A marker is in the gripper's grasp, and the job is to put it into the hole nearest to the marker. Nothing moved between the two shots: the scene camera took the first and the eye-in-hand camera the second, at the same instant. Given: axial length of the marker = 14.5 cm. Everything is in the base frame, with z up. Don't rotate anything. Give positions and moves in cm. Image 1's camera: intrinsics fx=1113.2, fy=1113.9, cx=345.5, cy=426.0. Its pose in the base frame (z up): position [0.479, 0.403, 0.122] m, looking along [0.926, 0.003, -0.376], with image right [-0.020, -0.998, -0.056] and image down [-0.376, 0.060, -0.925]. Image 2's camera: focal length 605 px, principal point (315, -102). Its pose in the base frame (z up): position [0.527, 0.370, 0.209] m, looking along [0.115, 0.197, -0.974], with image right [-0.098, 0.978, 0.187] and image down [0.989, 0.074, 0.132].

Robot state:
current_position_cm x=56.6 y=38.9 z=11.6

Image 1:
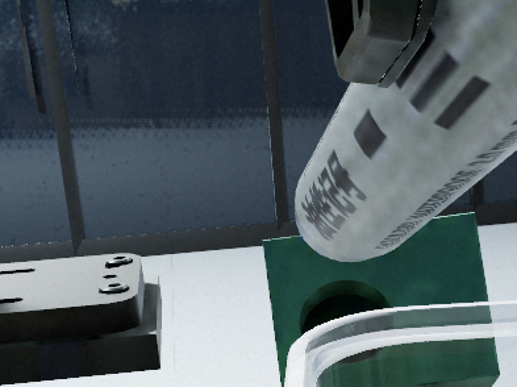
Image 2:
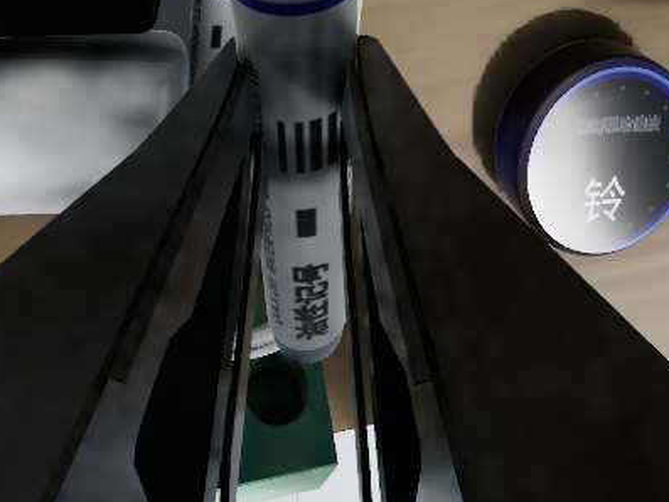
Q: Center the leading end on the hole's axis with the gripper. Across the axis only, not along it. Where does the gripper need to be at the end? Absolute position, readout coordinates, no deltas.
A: x=56.4 y=39.0 z=11.3
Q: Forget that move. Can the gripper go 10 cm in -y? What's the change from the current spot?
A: x=0.0 y=-10.0 z=0.0
